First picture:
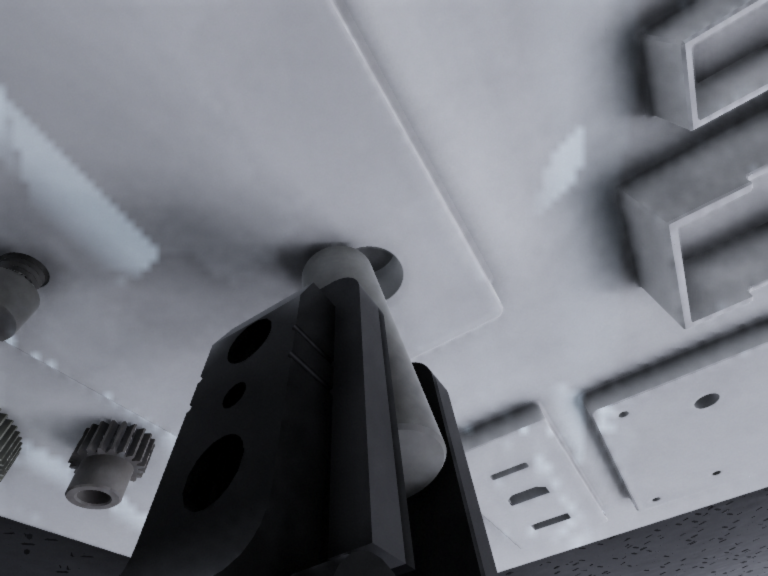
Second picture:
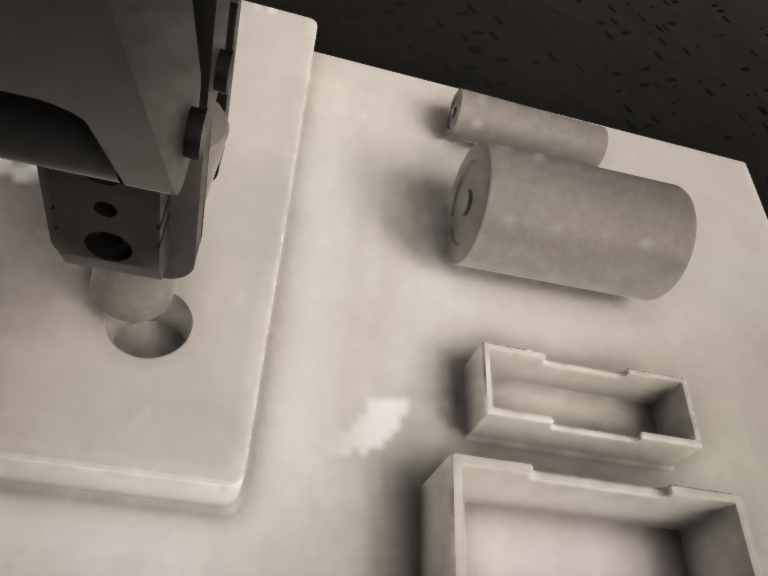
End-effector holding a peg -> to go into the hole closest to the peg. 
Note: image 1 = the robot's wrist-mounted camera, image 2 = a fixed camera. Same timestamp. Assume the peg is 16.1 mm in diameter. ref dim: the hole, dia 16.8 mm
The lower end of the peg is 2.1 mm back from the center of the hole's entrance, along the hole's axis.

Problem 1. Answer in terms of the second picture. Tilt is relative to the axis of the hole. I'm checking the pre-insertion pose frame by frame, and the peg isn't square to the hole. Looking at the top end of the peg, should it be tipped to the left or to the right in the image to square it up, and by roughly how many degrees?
To the left, about 8.6°
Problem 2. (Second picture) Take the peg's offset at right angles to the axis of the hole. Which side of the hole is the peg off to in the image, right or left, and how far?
Left, 3.2 mm
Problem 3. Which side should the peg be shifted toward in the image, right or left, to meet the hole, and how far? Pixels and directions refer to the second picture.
Right, 3.2 mm
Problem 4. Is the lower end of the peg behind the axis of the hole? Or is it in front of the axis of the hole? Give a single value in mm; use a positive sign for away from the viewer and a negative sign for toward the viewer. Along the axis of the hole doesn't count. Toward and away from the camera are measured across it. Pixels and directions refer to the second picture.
6.4
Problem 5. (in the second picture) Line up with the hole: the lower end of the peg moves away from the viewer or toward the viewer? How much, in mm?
Toward, 6.4 mm
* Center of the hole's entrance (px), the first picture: (367, 277)
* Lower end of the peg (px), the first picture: (337, 276)
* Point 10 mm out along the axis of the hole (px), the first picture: (370, 304)
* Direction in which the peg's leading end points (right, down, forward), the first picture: [-0.22, -0.52, 0.83]
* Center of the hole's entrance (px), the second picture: (149, 321)
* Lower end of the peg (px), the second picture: (132, 289)
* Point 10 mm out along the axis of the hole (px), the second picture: (149, 293)
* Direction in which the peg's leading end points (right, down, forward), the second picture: [-0.41, 0.54, 0.74]
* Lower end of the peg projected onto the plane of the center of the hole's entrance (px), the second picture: (132, 295)
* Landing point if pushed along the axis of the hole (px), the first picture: (337, 271)
